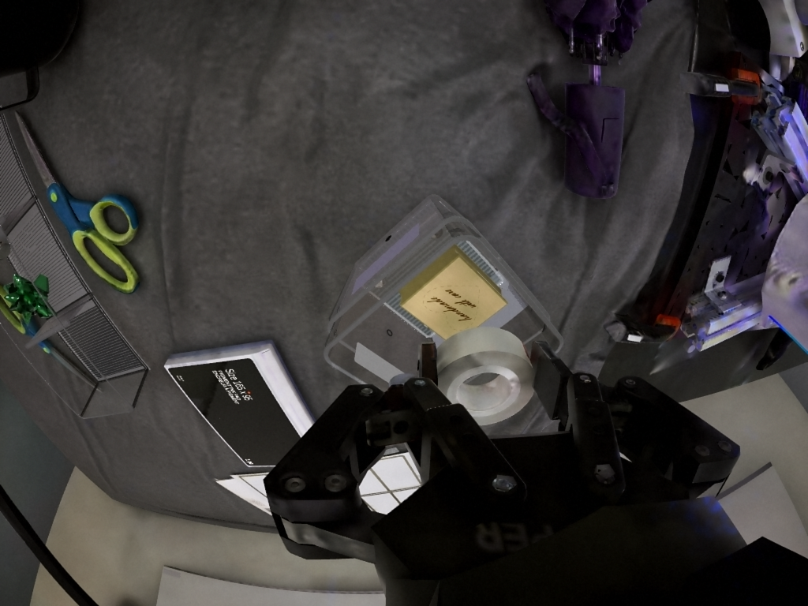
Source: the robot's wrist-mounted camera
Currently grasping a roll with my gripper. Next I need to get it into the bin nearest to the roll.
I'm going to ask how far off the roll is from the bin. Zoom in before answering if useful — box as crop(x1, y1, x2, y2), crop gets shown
crop(190, 160, 600, 570)
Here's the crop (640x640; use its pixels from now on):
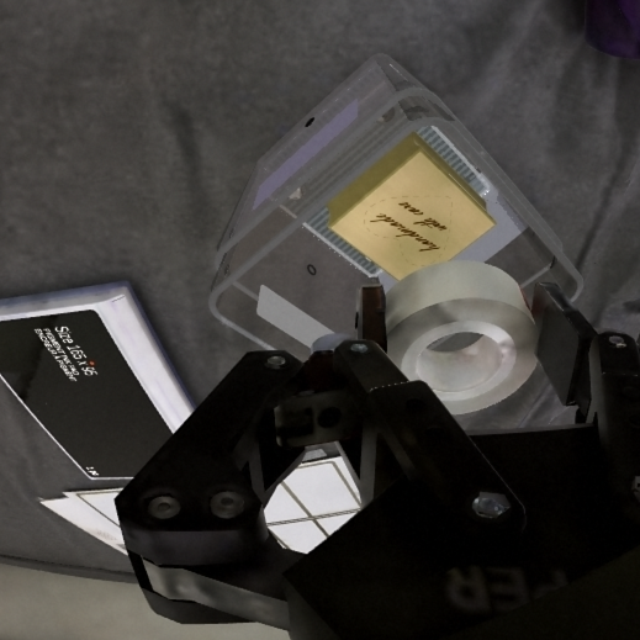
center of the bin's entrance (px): (407,300)
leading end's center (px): (451,323)
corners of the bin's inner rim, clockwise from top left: (205,305), (432,114), (584,289), (389,414)
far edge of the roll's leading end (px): (462,373)
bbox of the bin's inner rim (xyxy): [205, 114, 584, 414]
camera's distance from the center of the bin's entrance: 18.5 cm
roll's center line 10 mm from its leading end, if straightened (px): (457,344)
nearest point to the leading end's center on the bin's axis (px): (410,312)
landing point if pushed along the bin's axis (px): (447,311)
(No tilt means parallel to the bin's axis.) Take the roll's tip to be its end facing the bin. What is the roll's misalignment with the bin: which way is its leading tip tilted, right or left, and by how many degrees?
Right, 3.6 degrees
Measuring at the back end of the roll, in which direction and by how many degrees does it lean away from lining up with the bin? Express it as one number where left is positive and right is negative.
+3.6°
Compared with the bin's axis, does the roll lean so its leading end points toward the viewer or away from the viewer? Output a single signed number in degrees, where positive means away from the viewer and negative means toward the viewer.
+5.0
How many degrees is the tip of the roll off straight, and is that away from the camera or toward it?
5.0°, away from the camera
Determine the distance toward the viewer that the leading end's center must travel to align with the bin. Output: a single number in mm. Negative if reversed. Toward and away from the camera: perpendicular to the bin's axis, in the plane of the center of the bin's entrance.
+11
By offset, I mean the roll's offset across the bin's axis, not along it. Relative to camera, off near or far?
Far
